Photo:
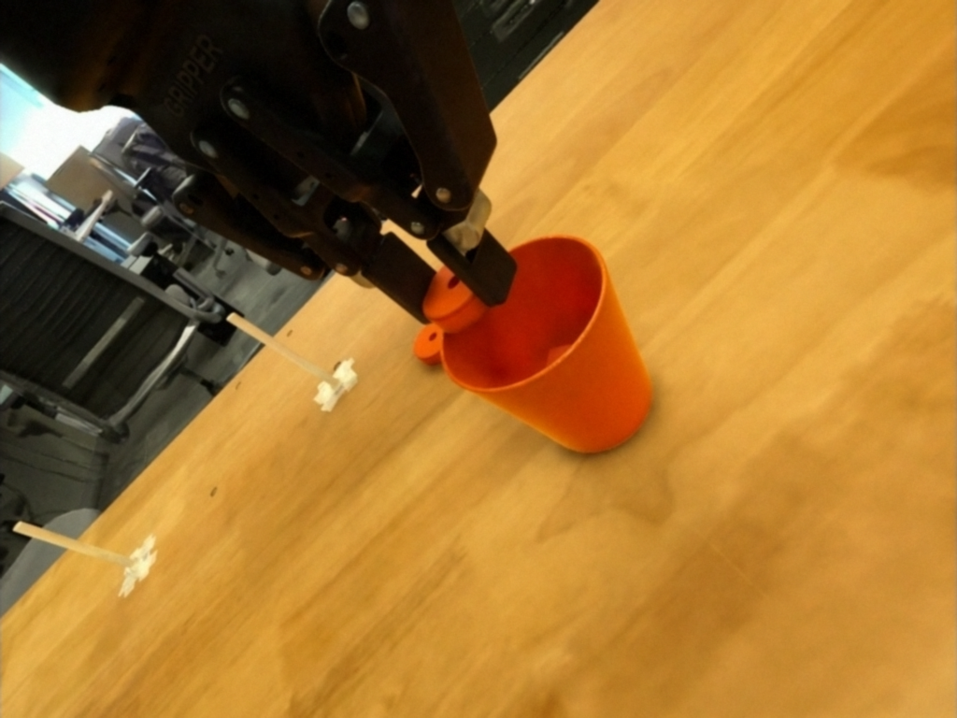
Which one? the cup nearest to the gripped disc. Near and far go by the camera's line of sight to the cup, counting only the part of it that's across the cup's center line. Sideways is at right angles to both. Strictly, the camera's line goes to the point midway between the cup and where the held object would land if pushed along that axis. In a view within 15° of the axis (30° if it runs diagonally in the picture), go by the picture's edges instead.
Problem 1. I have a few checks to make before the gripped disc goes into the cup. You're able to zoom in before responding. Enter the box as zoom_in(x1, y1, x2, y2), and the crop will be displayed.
zoom_in(260, 200, 640, 580)
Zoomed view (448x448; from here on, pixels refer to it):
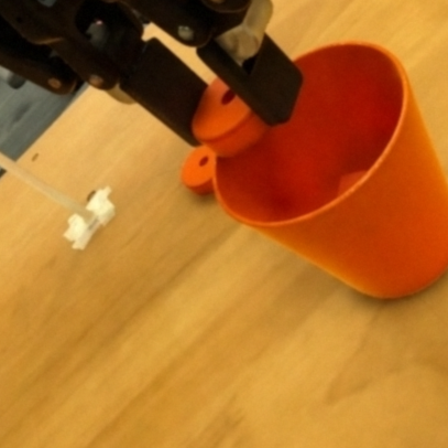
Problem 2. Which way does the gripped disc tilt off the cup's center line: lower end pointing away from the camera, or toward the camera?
toward
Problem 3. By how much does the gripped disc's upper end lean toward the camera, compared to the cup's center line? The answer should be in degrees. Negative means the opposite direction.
-4
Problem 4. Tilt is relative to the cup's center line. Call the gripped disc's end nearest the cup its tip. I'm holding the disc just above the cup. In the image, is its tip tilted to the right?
Yes
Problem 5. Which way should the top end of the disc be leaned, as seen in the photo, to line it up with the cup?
Right
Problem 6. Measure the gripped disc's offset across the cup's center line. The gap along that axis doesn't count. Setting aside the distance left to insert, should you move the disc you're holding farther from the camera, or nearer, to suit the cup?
Nearer
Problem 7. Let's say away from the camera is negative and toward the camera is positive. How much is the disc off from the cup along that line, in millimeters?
-11 mm
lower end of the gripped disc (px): (248, 113)
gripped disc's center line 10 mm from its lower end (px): (229, 96)
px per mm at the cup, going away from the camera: 1.8
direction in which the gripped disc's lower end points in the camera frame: [0.64, 0.51, 0.58]
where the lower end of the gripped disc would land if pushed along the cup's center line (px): (267, 133)
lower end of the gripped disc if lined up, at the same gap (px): (282, 106)
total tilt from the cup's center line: 6 degrees
